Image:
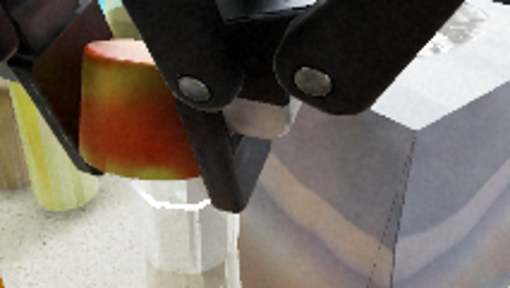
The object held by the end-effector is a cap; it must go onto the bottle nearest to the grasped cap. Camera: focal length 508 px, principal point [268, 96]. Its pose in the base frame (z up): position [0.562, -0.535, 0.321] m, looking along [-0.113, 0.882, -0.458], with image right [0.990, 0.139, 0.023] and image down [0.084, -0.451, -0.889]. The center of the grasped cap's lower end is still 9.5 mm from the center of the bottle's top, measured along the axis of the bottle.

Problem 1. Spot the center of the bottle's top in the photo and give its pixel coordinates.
[186, 175]
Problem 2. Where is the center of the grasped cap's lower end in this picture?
[154, 155]
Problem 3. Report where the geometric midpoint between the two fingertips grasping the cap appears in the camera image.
[176, 160]
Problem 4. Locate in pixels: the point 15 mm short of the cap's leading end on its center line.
[160, 87]
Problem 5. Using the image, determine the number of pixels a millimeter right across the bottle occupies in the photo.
4.3
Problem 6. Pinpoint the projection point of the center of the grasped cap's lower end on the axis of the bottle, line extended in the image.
[184, 141]
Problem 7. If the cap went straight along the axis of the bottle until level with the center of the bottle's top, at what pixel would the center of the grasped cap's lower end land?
[157, 190]
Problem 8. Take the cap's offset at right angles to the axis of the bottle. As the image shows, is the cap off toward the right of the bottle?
No
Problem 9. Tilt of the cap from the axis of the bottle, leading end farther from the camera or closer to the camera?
Closer
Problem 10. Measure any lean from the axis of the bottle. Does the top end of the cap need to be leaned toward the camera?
Yes
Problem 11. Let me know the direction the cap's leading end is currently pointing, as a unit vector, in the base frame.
[-0.07, -0.27, -0.96]
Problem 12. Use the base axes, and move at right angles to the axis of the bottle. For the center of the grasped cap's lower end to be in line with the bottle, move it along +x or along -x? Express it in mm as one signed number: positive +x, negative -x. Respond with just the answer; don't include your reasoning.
4.8
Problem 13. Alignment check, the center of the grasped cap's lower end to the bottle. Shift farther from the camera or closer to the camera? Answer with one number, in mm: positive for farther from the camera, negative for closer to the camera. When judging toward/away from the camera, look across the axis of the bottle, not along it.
4.6
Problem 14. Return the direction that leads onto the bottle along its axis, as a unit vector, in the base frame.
[0.00, 0.00, -1.00]
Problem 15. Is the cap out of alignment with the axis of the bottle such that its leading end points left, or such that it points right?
Left
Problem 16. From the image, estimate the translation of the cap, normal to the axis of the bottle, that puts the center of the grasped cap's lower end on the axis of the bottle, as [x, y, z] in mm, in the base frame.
[4.8, 6.6, 0.0]
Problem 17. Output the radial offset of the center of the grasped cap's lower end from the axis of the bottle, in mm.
8.2 mm
